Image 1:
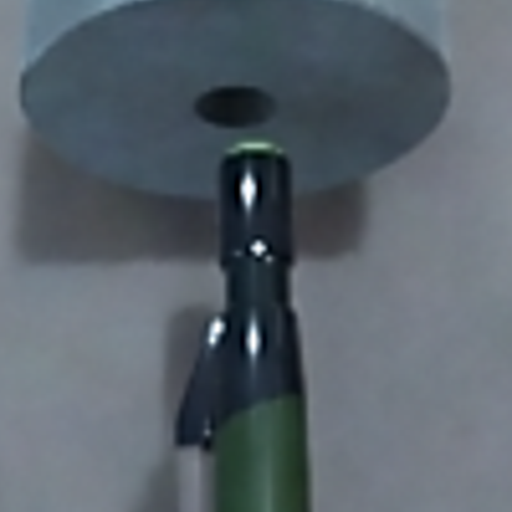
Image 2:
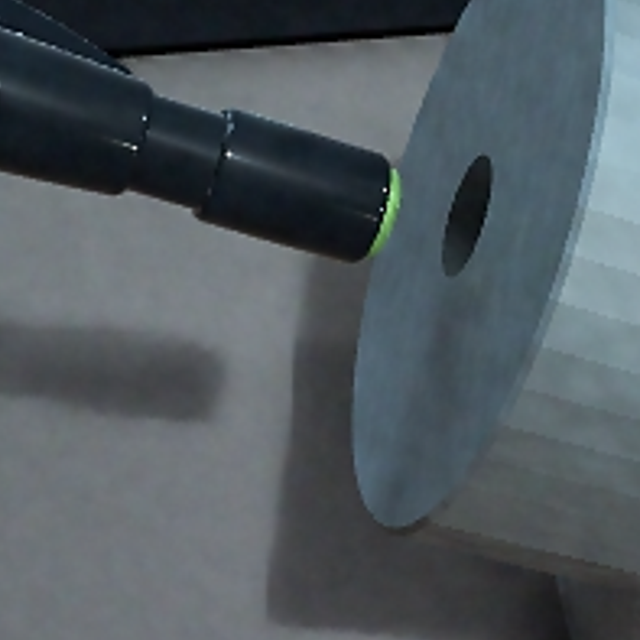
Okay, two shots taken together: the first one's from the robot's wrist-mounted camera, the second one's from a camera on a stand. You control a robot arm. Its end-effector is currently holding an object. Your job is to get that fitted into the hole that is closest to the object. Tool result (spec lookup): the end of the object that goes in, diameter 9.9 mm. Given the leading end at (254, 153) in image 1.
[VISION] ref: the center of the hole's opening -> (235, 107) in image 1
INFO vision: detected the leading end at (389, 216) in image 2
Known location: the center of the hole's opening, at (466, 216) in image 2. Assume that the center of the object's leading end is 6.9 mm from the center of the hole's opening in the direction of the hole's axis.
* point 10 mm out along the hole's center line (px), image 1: (236, 175)
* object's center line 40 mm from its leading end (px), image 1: (261, 455)
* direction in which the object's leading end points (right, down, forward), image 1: [-0.02, -0.95, 0.32]
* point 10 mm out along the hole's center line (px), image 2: (358, 183)
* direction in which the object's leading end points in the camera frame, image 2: [0.90, 0.25, 0.36]
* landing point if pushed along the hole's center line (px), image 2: (464, 238)
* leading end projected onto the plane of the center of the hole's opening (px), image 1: (253, 106)

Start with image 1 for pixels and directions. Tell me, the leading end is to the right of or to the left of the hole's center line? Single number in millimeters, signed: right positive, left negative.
2.3

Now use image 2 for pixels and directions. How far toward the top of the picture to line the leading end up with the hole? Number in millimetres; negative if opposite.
1.9

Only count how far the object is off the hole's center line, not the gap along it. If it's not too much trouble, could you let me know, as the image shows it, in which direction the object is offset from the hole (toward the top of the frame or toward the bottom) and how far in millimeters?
Toward the bottom of the frame, 1.9 mm
